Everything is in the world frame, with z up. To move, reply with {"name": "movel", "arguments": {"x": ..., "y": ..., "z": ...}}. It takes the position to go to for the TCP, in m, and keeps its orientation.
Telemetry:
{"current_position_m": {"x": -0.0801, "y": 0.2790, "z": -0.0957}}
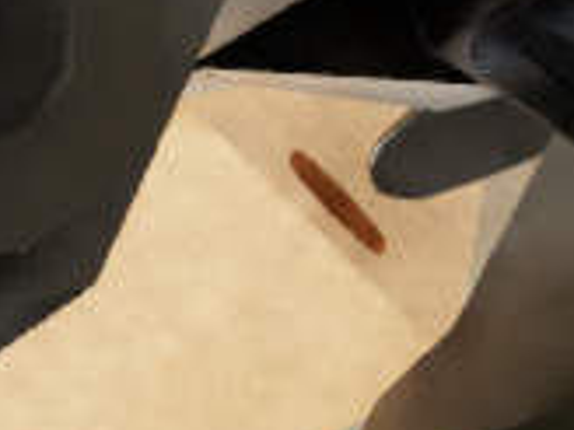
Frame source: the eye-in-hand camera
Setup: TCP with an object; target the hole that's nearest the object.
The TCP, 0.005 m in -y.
{"name": "movel", "arguments": {"x": -0.0801, "y": 0.2740, "z": -0.0957}}
